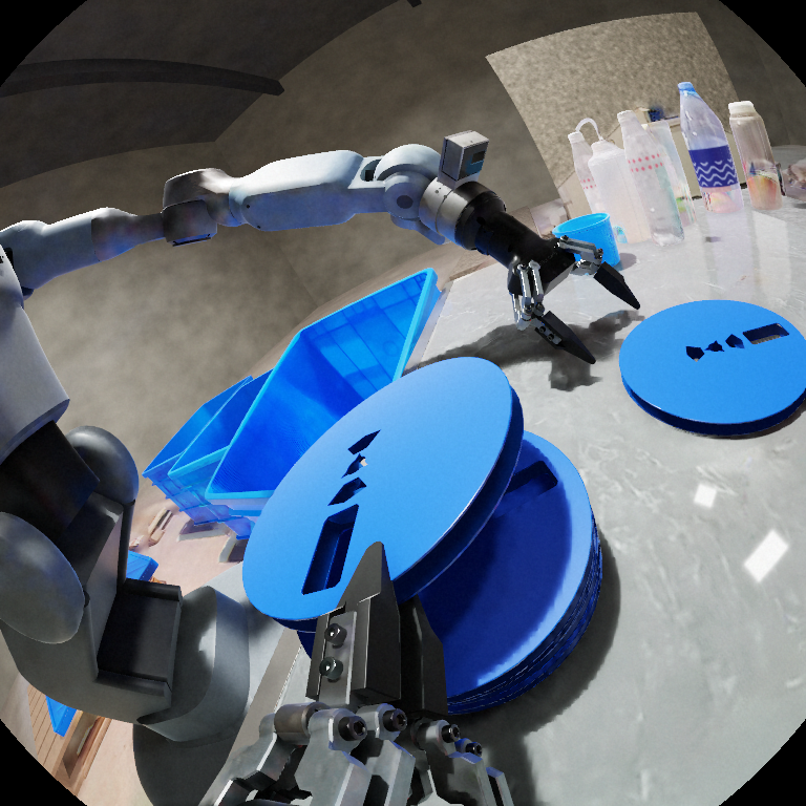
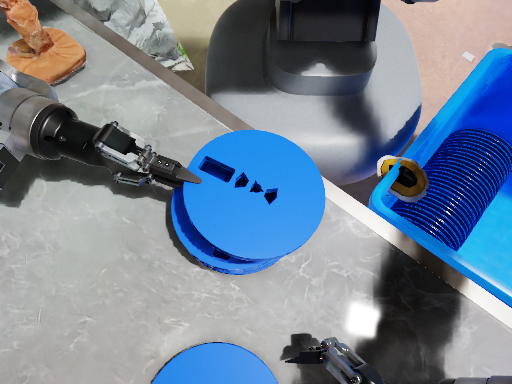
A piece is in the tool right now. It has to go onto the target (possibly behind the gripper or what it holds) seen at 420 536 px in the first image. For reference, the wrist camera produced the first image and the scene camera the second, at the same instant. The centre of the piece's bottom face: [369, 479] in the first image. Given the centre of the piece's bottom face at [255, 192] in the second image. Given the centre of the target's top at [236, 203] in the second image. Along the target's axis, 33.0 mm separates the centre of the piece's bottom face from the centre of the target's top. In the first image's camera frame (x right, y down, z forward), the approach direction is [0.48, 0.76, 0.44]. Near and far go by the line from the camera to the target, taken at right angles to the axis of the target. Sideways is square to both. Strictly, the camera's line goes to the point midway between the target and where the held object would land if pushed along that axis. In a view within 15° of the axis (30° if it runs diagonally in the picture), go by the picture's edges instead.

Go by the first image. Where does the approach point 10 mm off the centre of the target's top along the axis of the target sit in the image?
[411, 526]

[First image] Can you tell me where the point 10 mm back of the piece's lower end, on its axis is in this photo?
[357, 467]

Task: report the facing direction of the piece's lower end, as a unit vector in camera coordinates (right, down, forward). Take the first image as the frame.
[0.59, 0.73, 0.34]

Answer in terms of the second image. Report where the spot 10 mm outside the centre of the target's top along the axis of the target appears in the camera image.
[236, 200]

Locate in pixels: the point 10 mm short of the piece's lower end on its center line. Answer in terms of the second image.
[256, 188]

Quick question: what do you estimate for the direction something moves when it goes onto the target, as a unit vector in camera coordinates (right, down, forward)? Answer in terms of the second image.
[-0.02, 0.35, 0.94]

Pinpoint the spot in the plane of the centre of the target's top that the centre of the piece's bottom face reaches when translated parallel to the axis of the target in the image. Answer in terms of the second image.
[254, 200]

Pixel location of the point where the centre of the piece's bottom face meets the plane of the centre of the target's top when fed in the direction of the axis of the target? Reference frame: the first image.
[399, 515]

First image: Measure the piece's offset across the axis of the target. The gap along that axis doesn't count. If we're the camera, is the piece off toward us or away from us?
away from us

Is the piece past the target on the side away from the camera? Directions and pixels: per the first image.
Yes

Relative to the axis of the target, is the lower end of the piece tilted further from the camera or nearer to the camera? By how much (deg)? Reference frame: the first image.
nearer, 7°

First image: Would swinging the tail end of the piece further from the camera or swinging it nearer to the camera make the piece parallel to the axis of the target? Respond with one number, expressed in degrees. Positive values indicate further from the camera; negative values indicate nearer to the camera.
-7

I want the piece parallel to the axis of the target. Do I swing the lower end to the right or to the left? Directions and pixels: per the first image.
left

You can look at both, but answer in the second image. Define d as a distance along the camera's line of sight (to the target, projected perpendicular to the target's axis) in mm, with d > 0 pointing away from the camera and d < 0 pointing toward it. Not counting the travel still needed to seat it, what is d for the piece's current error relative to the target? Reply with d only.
3.0

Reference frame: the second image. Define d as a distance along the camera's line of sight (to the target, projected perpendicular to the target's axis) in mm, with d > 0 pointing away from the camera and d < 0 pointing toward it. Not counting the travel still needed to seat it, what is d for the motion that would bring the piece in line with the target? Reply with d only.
-3.0

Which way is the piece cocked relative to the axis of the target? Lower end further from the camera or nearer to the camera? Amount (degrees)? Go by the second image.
nearer, 5°

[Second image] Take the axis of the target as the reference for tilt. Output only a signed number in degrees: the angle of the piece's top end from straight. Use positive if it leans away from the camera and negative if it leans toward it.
5
